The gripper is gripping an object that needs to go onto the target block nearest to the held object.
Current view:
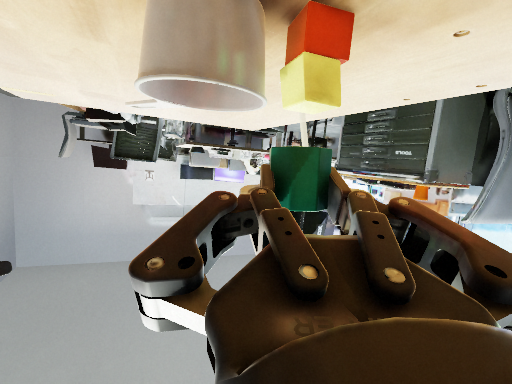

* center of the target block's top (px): (310,108)
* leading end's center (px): (299,148)
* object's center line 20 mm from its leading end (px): (298,179)
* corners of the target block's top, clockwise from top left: (281,109), (305,101), (341,107), (313,115)
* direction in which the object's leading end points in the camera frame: [0.03, -0.99, -0.10]
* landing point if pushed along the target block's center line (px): (304,100)

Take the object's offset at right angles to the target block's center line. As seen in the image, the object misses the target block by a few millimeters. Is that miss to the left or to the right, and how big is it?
To the left, 4 mm

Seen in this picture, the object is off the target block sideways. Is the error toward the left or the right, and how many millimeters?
Toward the left, 4 mm

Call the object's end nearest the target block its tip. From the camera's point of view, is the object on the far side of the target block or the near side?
The near side

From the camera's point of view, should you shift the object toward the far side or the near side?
The far side

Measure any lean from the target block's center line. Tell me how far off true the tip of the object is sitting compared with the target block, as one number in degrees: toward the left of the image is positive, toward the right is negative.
3°
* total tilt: 3°
